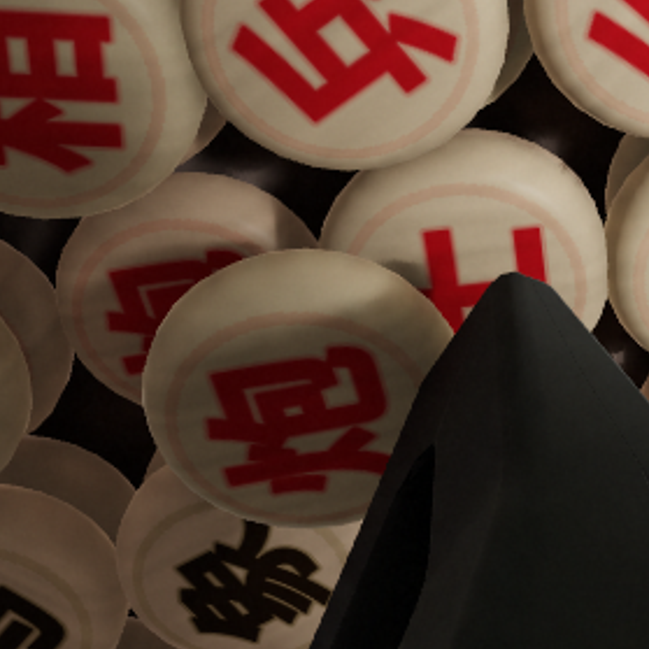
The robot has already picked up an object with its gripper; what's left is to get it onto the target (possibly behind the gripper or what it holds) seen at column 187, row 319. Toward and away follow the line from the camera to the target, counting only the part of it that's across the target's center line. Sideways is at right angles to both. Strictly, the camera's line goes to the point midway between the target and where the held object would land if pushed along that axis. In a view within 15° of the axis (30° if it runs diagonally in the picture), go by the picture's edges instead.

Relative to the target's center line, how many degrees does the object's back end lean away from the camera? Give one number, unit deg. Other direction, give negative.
1
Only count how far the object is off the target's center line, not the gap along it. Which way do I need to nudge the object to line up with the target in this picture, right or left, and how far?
Left, 11.9 mm
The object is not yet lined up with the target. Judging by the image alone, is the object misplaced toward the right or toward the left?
Toward the right
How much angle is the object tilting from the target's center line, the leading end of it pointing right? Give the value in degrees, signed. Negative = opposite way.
-2
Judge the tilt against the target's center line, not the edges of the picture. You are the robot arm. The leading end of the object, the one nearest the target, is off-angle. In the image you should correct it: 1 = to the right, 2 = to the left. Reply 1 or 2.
1
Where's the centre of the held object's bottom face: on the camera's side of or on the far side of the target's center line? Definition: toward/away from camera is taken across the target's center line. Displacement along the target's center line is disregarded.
camera's side
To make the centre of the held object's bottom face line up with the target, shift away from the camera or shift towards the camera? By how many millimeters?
away, 6.9 mm
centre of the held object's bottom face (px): (312, 362)
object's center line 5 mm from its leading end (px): (306, 399)
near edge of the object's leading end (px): (353, 245)
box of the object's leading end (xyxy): [165, 239, 457, 472]
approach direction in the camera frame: [-0.05, -0.41, 0.91]
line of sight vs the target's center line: 36°
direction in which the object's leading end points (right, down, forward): [-0.07, -0.44, 0.89]
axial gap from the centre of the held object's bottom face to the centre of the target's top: 10.9 mm
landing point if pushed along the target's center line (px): (327, 294)
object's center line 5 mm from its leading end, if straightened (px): (304, 398)
